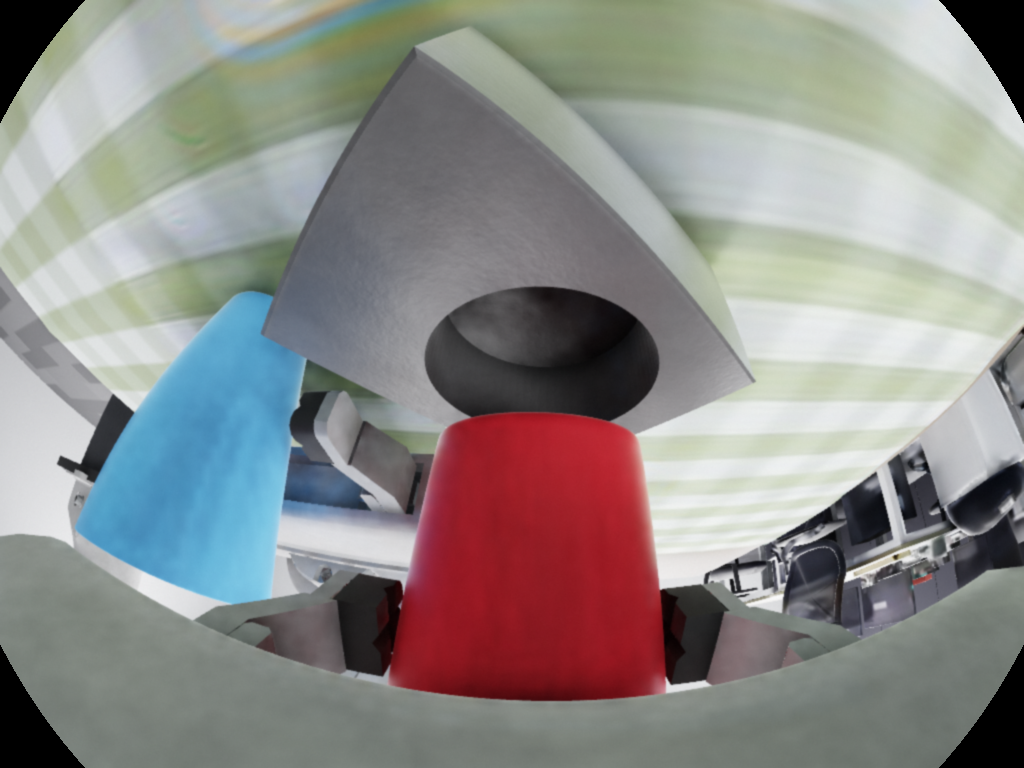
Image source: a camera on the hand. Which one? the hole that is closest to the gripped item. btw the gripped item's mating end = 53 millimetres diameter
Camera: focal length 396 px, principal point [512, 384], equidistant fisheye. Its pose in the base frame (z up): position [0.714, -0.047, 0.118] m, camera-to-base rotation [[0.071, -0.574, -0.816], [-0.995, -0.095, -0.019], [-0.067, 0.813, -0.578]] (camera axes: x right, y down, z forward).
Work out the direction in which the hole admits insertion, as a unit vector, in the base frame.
[0.00, 0.00, -1.00]

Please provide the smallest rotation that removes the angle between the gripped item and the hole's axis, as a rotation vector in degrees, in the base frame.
[-2, 13, 0]

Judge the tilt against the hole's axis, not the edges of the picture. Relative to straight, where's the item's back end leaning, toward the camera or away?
It's leaning away from the camera.

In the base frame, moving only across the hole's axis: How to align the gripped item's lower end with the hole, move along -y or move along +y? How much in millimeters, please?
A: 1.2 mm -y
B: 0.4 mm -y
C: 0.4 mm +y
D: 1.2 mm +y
D

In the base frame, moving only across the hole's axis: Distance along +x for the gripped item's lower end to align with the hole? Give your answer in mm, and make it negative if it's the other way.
10.6

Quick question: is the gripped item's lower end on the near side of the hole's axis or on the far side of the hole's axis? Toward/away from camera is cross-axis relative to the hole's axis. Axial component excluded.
far side

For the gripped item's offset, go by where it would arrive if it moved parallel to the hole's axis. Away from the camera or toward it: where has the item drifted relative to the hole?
Away from it

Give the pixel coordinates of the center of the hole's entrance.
[541, 376]

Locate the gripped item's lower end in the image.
[539, 441]

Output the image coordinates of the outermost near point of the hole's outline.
[543, 286]

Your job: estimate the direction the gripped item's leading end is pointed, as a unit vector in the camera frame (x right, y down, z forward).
[0.05, -0.92, 0.38]

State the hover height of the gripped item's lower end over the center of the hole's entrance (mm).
11.1

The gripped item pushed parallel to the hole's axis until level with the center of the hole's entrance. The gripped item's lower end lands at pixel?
[540, 402]

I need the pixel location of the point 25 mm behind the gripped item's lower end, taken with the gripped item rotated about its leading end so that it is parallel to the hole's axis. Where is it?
[535, 544]

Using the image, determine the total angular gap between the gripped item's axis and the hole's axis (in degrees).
13

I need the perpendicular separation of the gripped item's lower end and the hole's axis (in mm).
10.6
